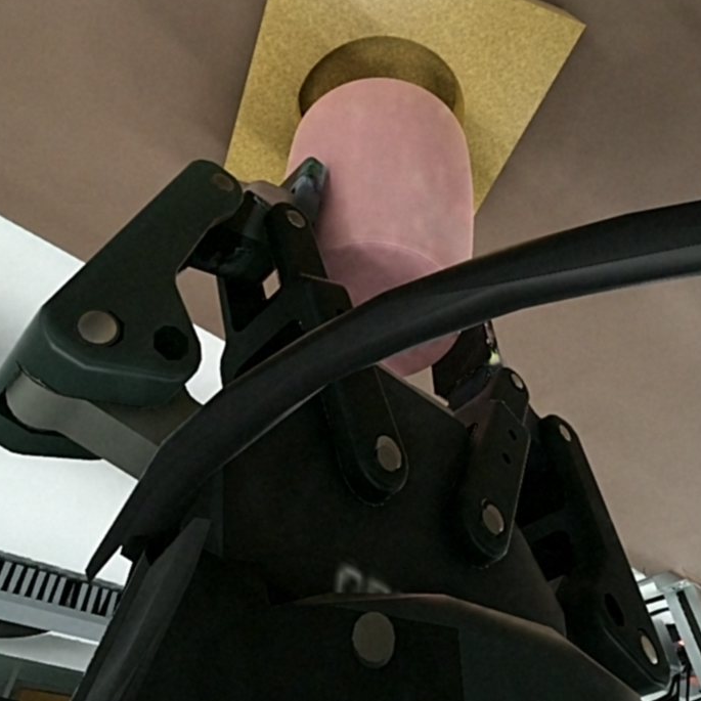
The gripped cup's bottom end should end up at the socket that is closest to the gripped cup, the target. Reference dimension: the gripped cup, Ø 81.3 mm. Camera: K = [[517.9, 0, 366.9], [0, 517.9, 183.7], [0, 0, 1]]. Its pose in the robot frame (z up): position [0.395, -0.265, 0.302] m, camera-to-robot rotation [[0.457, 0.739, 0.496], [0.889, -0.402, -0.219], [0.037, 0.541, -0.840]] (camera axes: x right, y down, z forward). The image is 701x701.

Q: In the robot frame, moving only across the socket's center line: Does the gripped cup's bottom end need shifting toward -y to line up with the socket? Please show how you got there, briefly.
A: Move to the right ≈ 2.9 mm, along [0.35, 0.94, 0.00]
Move away from the viewer ≈ -10.3 mm, along [0.94, -0.35, 0.00]
y: 2.9 × 0.94 + -10.3 × -0.35 = 6.3 mm
Answer: No
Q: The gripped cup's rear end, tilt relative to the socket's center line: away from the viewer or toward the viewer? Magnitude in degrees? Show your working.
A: If it were straight, the gripped cup would be seen about 31° from end-on
It's seen about 25° from end-on
Its rear end leans 31 - 25 = 6° toward the viewer, so its leading end points away from the viewer
Answer: Toward, 6 degrees
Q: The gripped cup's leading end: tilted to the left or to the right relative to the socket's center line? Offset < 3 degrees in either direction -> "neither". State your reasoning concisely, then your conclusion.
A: Leading end at (379, 162)
50 mm back along its center line: (376, 219)
If it were straight, that would be at (386, 229)
The difference has a component of 8.8 px to the left
At about 2.63 px/mm, that's 8.8 / 2.63 = 3.3 mm
Its rear end leans asin(3.3 / 50) = 4° that way, so its leading end points to the right
Answer: Right
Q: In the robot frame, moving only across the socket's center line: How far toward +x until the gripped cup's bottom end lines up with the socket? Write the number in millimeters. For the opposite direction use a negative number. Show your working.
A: Move to the right ≈ 2.9 mm, along [0.35, 0.94, 0.00]
Move away from the viewer ≈ -10.3 mm, along [0.94, -0.35, 0.00]
x: 2.9 × 0.35 + -10.3 × 0.94 = -8.7 mm
Answer: -8.7
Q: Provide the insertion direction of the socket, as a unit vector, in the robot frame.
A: [0.00, 0.00, -1.00]
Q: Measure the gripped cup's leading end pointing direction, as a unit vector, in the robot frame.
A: [0.12, 0.03, -0.99]
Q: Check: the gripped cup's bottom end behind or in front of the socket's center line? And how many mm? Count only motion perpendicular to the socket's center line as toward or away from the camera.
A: Behind, 10.3 mm
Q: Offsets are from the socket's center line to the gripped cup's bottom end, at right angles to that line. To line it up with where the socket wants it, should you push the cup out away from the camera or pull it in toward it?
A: Pull in
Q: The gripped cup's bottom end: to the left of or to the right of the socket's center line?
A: Left
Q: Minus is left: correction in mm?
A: 2.9 mm
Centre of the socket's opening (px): (380, 120)
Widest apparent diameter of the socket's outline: 170 px
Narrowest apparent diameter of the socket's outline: 154 px
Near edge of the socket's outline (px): (370, 36)
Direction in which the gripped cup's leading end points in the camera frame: [0.04, -0.46, 0.89]
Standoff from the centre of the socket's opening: 23.5 mm
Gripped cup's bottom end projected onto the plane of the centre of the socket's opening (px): (376, 139)
